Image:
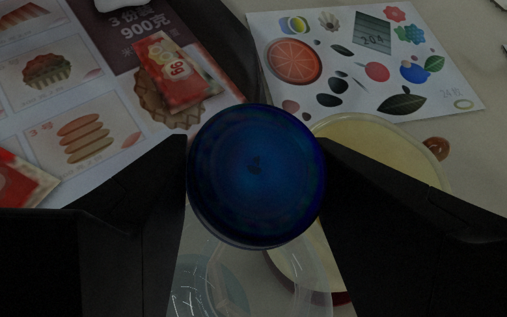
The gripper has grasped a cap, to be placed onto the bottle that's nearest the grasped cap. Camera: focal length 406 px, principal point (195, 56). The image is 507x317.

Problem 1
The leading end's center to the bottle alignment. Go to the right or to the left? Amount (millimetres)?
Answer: right, 6.3 mm
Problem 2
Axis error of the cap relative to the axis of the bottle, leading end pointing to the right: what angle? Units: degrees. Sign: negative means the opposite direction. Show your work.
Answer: Leading end at (249, 180)
10 mm back along its center line: (254, 172)
If it were straight, that would be at (259, 165)
The difference has a component of 5.2 px to the left
At about 4.17 px/mm, that's 5.2 / 4.17 = 1.2 mm
Its rear end leans asin(1.2 / 10) = 7° that way, so its leading end points to the right
=> 7
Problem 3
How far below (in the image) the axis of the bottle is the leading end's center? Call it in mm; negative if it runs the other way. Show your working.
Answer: Leading end at (249, 180), bottle at (265, 268)
Gap along the axis ≈ 14.2 mm
Pushed straight on, it lands at (237, 198)
Its miss has a component of 69.3 px toward the top of the picture
Scale that way ≈ 3.92 px/mm
Offset = 69.3 / 3.92 = 17.7 mm
=> -17.7
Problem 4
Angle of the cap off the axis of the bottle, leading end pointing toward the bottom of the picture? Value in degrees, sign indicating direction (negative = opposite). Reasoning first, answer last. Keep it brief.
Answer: Leading end at (249, 180)
10 mm back along its center line: (254, 172)
If it were straight, that would be at (259, 165)
The difference has a component of 7.0 px toward the bottom of the picture
At about 4.15 px/mm, that's 7.0 / 4.15 = 1.7 mm
Its rear end leans asin(1.7 / 10) = 10° that way, so its leading end points toward the top of the picture
=> -10
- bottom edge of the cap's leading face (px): (253, 250)
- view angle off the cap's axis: 13°
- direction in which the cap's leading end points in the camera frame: [-0.01, 0.46, 0.89]
